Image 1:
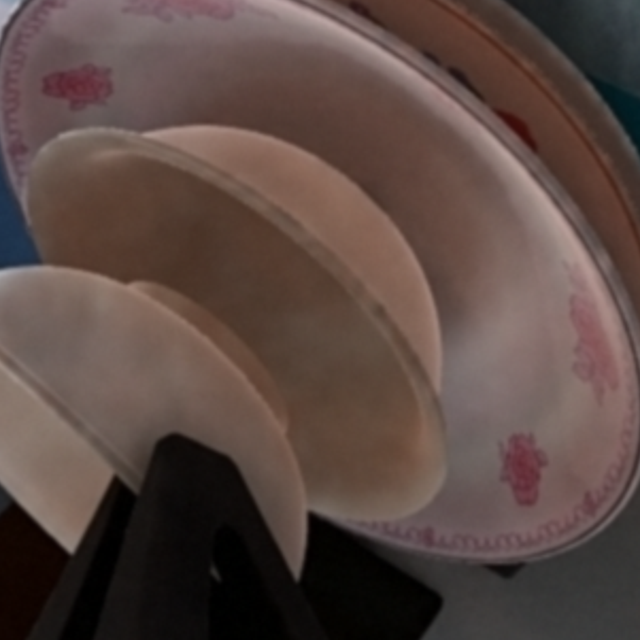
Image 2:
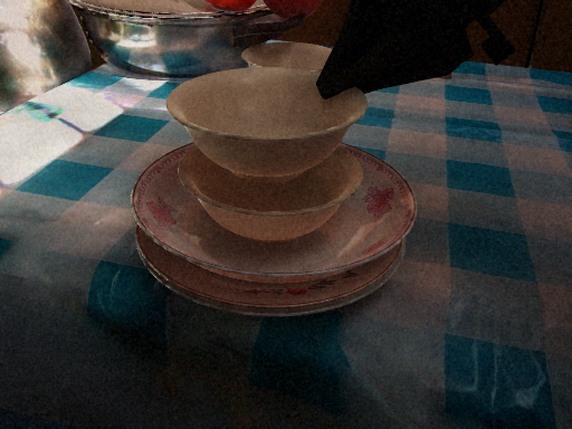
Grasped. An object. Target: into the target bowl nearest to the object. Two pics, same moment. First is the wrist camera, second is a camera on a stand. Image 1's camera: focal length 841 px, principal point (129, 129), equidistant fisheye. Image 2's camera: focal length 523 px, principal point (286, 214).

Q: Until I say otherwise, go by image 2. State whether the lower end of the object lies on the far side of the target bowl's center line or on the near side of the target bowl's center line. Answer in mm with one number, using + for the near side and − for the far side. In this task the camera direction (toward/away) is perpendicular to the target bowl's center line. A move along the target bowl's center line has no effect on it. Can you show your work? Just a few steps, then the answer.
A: Image 2: leading end at (267, 164), target bowl at (271, 165)
Image 1: leading end at (200, 364), target bowl at (214, 349)
Let g be the gap along the axis, d the offset away from image 2's camera, and s the offset to the right in image 2
s ≈ -2.6 mm
In image 2 it looks 0.9 mm out along the axis: 0.89 g + 0.46 d = 0.9
In image 1 it looks 4.5 mm out along the axis: 0.91 g - 0.32 d - 0.24 s = 4.5
Solving: g = 2.9 mm, d = -3.7 mm
=> 3.7

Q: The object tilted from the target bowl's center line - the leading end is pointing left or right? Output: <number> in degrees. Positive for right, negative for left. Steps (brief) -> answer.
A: Leading end at (267, 164)
30 mm back along its center line: (267, 118)
If it were straight, that would be at (268, 118)
The difference has a component of 1.2 px left
At about 1.69 px/mm, that's 1.2 / 1.69 = 0.7 mm
Its rear end leans asin(0.7 / 30) = 1° that way, so its leading end points right
=> 1

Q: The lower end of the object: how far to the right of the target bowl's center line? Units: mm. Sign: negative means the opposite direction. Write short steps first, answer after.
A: Leading end at (267, 164), target bowl at (271, 165)
Gap along the axis ≈ 2.9 mm
Pushed straight in, it lands at (267, 168)
Its miss has a component of 4.1 px left
Scale that way ≈ 1.59 px/mm
Offset = 4.1 / 1.59 = 2.6 mm
=> -2.6

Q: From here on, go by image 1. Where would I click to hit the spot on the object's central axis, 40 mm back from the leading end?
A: (73, 491)

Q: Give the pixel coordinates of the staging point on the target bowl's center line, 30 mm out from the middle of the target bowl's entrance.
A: (122, 446)

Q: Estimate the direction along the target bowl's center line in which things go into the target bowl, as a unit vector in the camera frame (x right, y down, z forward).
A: [0.66, -0.56, 0.50]

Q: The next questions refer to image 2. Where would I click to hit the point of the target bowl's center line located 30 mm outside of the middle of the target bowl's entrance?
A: (273, 121)

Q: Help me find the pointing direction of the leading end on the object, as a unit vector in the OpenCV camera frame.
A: [-0.01, 0.84, 0.54]

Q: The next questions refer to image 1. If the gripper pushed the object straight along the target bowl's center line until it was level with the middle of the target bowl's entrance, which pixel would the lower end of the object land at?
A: (209, 355)

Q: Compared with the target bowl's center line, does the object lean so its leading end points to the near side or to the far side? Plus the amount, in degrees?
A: near side, 1°
